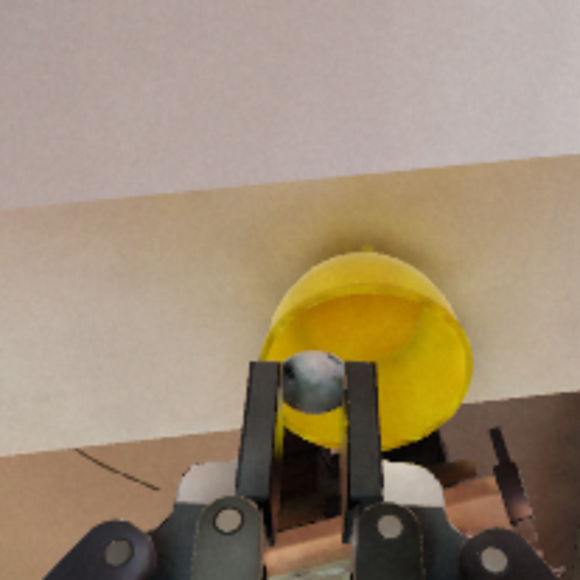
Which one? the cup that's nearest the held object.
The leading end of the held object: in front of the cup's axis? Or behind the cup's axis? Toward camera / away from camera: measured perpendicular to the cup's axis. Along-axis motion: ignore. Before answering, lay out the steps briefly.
Leading end at [314, 373], cup at [364, 378]
Gap along the axis ≈ 12.0 mm
Pushed straight in, it lands at [315, 344]
Its miss has a component of 34.8 px toward the viewer
Scale that way ≈ 2.92 px/mm
Offset = 34.8 / 2.92 = 11.9 mm
Final answer: in front
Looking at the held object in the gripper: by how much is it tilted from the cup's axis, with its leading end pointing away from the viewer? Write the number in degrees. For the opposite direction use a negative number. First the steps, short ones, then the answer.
Leading end at [314, 373]
10 mm back along its center line: [313, 403]
If it were straight, that would be at [313, 401]
The difference has a component of 2.0 px away from the viewer
At about 3.16 px/mm, that's 2.0 / 3.16 = 0.6 mm
Its tail end leans asin(0.6 / 10) = 3° that way, so its leading end points toward the viewer
Final answer: -3
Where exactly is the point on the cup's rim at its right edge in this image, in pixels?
[465, 375]
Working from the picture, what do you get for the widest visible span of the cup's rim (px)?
200
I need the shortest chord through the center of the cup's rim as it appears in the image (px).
152
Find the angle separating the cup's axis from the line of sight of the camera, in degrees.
40
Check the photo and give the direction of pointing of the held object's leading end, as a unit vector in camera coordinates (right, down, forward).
[0.02, -0.67, 0.74]
